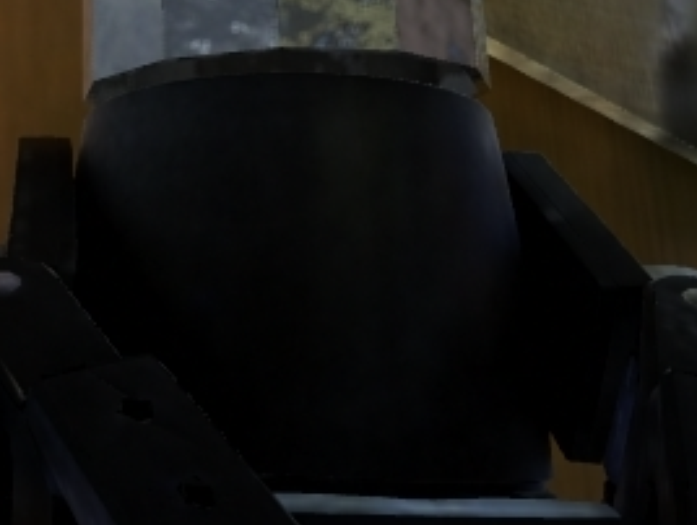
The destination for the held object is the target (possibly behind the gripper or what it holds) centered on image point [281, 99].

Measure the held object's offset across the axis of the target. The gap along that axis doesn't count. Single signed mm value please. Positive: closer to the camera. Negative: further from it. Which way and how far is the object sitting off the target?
-4
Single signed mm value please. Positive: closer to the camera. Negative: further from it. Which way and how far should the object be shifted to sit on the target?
4
